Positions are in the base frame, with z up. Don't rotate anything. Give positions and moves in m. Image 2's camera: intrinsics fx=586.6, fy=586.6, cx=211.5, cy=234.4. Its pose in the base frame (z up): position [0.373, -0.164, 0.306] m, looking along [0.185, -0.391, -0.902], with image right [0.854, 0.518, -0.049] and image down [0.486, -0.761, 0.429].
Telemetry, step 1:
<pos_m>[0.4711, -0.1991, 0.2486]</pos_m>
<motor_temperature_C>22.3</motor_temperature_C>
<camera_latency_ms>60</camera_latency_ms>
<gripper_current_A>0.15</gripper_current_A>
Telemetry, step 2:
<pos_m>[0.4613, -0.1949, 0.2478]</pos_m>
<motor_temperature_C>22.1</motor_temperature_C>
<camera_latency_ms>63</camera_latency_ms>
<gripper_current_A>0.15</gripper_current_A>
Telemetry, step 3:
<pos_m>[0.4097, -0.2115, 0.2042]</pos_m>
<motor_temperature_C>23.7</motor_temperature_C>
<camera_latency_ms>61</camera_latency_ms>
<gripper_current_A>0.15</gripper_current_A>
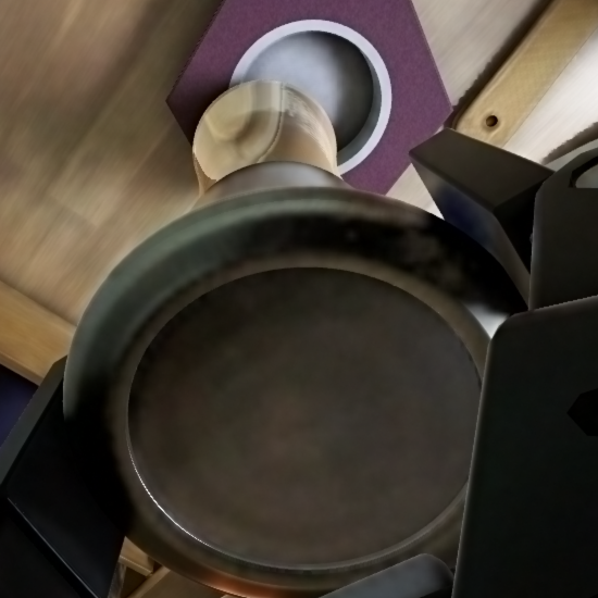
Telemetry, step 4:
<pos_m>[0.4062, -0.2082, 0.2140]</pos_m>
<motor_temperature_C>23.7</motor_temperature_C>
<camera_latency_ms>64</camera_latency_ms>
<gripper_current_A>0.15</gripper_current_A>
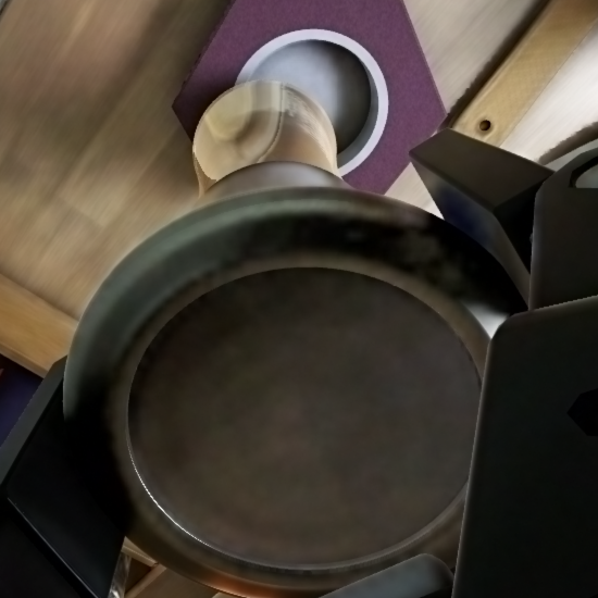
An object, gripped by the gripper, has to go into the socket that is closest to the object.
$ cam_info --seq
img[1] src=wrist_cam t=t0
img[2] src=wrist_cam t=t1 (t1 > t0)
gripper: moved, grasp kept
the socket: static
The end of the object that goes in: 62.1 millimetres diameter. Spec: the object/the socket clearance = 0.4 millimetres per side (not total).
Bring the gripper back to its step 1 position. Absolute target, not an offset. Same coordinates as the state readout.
[0.4711, -0.1991, 0.2486]
